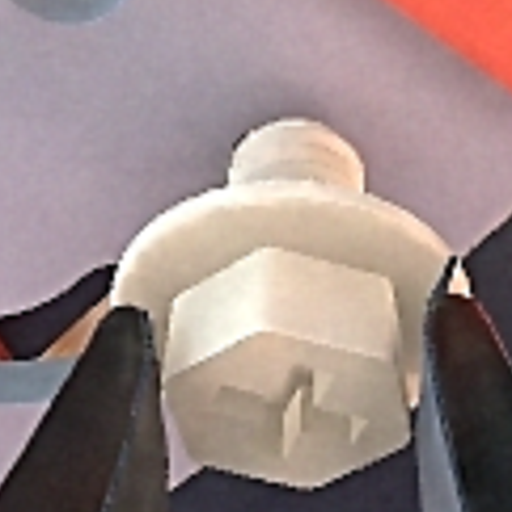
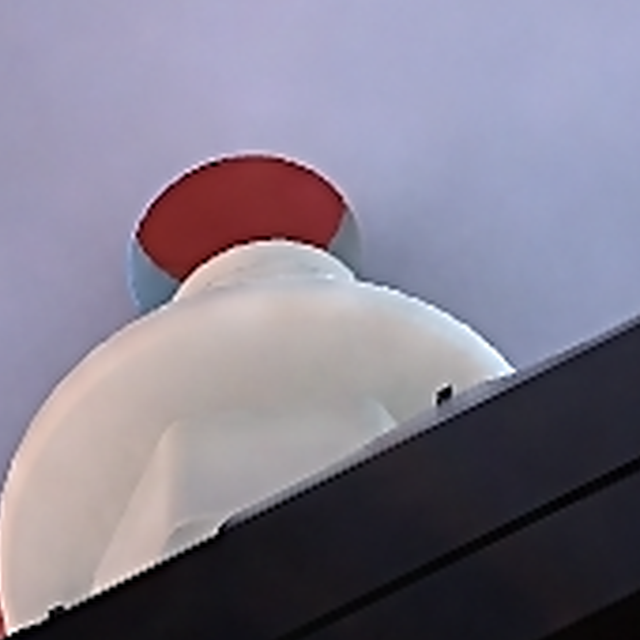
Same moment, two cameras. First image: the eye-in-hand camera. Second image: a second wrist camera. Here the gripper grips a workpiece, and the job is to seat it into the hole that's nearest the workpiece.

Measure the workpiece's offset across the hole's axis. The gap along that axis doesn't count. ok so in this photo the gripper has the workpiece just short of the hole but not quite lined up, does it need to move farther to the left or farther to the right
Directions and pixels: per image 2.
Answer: farther to the left
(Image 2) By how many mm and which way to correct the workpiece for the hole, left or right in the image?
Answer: 0.9 mm left
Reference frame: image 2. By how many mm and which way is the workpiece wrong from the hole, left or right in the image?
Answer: 0.9 mm right
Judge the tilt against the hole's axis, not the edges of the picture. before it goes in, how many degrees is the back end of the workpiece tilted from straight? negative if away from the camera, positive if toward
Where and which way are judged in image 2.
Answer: +3°
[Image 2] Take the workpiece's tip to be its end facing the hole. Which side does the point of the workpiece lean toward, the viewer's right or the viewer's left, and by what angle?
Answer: The viewer's right, 2°
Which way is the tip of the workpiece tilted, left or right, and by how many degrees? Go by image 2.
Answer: Right, 2 degrees
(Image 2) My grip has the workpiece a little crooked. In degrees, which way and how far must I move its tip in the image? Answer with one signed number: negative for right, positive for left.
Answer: 2°
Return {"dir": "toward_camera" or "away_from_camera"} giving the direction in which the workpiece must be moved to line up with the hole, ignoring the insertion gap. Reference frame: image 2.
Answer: {"dir": "toward_camera"}
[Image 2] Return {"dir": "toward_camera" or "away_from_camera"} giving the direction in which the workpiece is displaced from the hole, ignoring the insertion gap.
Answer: {"dir": "away_from_camera"}
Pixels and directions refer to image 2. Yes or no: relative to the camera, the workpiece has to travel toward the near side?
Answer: Yes
